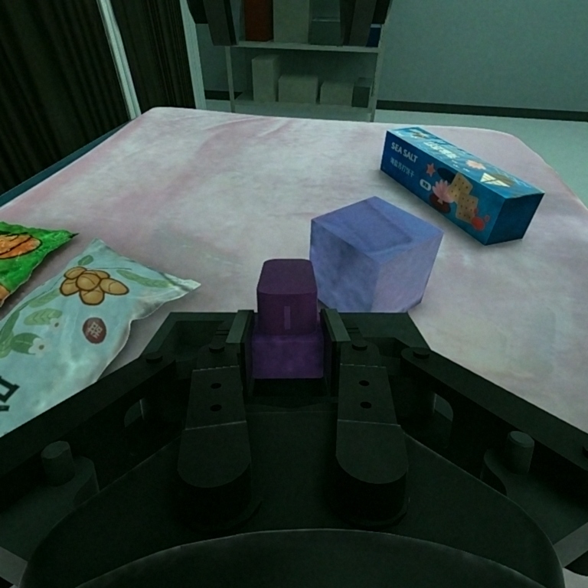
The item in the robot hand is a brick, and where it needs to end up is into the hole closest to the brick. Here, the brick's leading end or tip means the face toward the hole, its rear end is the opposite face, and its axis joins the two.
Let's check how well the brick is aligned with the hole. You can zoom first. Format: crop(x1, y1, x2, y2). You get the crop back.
crop(180, 260, 380, 460)
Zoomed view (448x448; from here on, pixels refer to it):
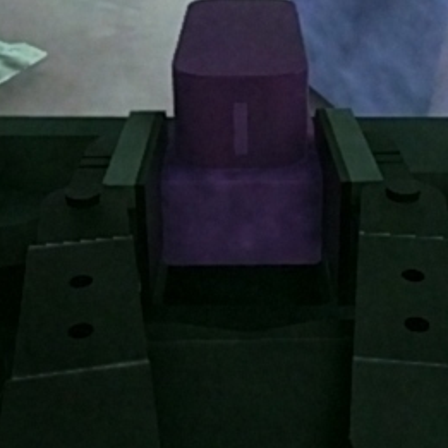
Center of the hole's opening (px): [241, 205]
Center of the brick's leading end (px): [243, 186]
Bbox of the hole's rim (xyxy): [146, 135, 331, 305]
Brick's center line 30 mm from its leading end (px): [241, 60]
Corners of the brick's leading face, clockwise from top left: [186, 130], [301, 129], [321, 264], [162, 266]
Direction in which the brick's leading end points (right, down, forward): [0.01, 0.94, 0.34]
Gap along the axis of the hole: 3.9 mm
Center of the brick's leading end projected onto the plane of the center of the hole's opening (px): [243, 201]
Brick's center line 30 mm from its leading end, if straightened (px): [242, 63]
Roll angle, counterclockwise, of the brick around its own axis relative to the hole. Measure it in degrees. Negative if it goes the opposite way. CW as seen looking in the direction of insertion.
+1
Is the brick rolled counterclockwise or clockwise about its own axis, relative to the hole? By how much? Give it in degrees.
Counterclockwise, 1°
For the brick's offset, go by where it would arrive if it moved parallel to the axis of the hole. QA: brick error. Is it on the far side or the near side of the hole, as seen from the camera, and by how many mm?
Far side, 1.8 mm
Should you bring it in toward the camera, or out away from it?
In toward the camera
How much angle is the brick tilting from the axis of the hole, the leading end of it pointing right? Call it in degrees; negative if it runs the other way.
0
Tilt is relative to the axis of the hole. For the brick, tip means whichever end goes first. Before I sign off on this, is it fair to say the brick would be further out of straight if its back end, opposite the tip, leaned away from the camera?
Yes
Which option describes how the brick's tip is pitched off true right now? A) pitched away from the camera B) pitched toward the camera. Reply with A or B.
B
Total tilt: 4°
